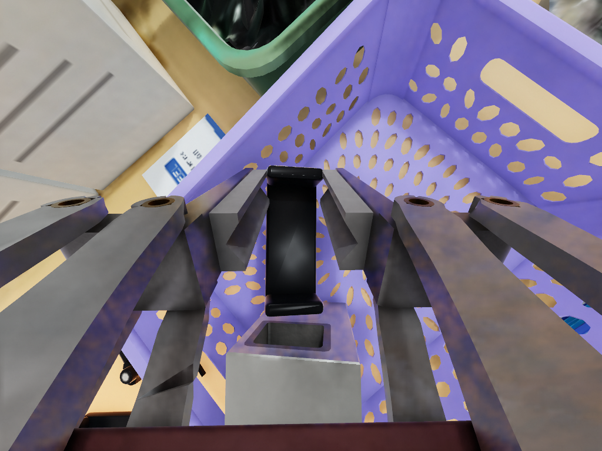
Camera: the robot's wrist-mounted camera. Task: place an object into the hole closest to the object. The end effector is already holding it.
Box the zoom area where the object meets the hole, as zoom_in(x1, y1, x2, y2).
zoom_in(190, 170, 450, 430)
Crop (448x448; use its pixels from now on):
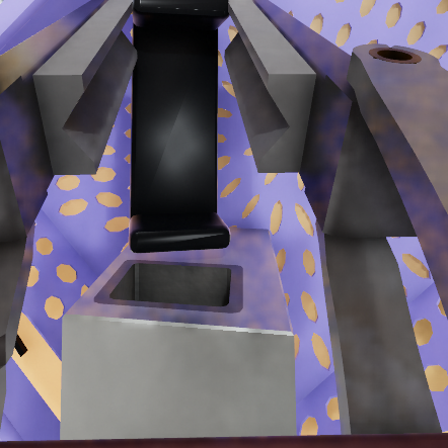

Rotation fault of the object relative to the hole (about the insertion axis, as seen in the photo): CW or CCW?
CCW

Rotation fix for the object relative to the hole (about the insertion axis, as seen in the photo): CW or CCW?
CW

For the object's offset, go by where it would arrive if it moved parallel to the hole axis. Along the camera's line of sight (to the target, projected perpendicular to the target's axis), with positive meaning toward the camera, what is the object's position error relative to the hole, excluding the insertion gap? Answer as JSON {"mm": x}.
{"mm": -13.4}

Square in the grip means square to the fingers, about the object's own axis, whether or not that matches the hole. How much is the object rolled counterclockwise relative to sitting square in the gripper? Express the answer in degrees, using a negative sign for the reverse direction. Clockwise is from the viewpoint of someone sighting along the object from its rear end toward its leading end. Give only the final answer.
8
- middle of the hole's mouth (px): [174, 282]
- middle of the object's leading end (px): [176, 239]
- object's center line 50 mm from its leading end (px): [178, 82]
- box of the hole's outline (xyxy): [106, 262, 231, 307]
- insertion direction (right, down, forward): [0.01, 1.00, -0.07]
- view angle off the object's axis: 71°
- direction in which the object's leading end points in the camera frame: [-0.01, 1.00, -0.05]
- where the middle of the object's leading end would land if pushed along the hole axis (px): [176, 262]
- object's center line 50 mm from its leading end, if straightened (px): [176, 83]
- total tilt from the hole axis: 1°
